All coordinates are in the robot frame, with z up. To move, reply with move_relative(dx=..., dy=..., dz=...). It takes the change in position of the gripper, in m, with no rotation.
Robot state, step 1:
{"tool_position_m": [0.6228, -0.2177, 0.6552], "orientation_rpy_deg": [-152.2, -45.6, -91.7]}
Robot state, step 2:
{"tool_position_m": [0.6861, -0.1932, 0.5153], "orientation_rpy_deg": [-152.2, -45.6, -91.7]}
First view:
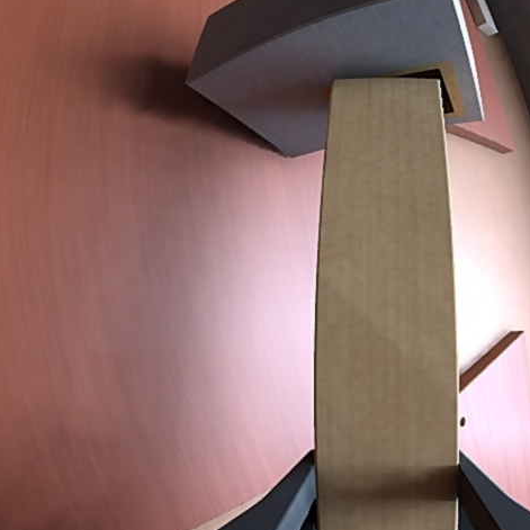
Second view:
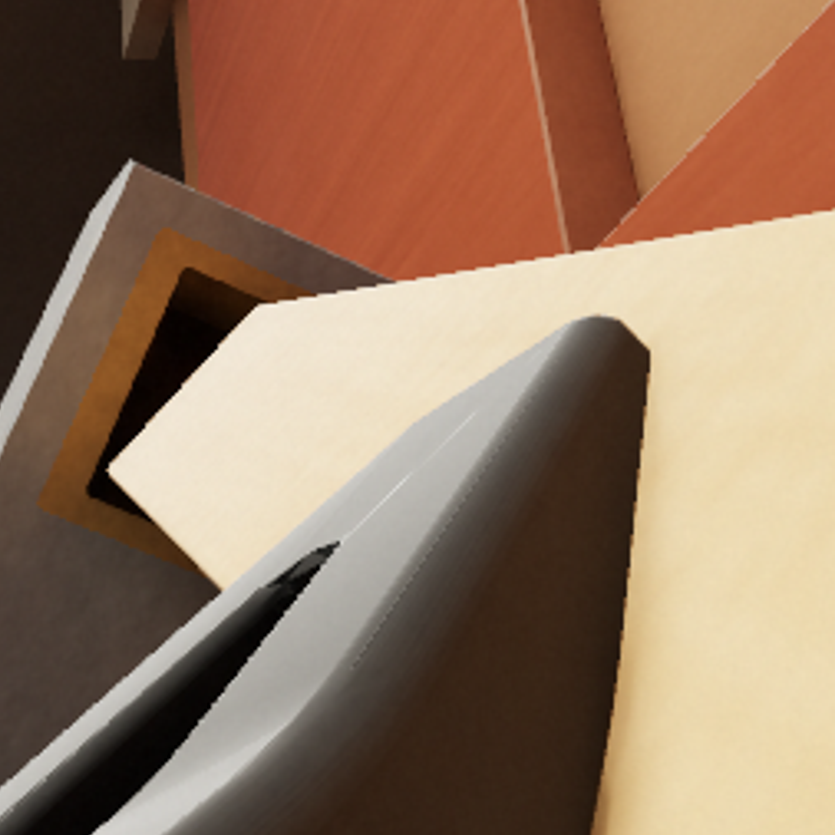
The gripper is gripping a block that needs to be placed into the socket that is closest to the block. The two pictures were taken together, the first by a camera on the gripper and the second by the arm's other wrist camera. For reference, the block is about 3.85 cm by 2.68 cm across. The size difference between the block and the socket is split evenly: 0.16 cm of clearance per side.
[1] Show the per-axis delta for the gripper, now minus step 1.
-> [0.0633, 0.0245, -0.1399]
